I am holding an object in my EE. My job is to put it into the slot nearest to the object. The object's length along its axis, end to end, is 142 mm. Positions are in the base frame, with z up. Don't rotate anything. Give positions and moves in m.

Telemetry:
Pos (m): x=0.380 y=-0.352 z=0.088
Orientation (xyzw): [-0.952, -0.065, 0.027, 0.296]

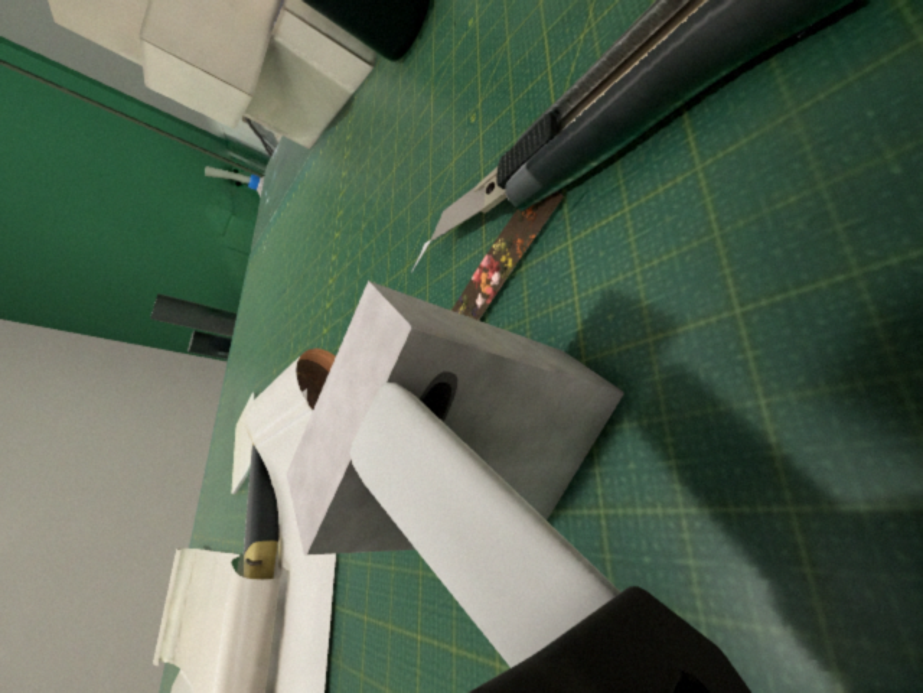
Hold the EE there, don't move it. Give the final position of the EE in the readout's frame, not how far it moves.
x=0.380 y=-0.352 z=0.088
